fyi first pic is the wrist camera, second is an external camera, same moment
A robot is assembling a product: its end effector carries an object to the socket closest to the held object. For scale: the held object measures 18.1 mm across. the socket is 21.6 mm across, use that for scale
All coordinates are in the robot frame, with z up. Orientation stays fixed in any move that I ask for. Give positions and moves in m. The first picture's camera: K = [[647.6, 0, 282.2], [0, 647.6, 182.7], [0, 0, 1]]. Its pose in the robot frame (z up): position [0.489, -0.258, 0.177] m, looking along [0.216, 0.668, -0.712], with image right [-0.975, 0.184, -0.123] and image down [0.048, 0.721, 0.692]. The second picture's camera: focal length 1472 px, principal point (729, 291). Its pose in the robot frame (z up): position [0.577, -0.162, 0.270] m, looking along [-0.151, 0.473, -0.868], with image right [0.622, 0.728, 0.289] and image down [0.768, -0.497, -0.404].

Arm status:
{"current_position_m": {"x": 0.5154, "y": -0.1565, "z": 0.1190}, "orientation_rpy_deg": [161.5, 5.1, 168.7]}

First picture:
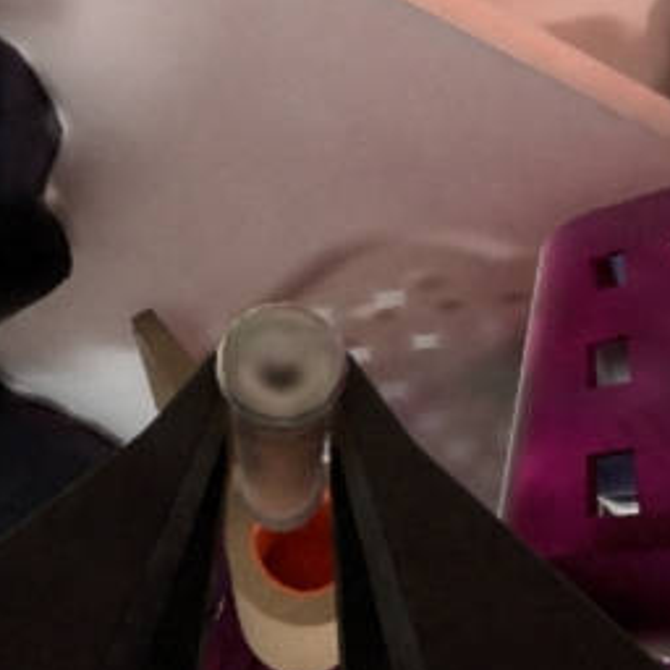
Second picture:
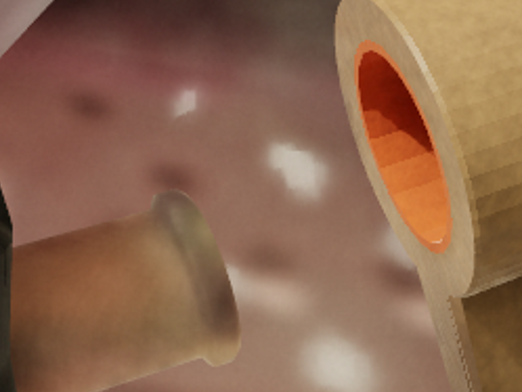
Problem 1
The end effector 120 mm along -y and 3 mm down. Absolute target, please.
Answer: {"x": 0.5154, "y": -0.2765, "z": 0.1160}

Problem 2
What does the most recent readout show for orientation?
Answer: [161.5, 5.1, 168.7]
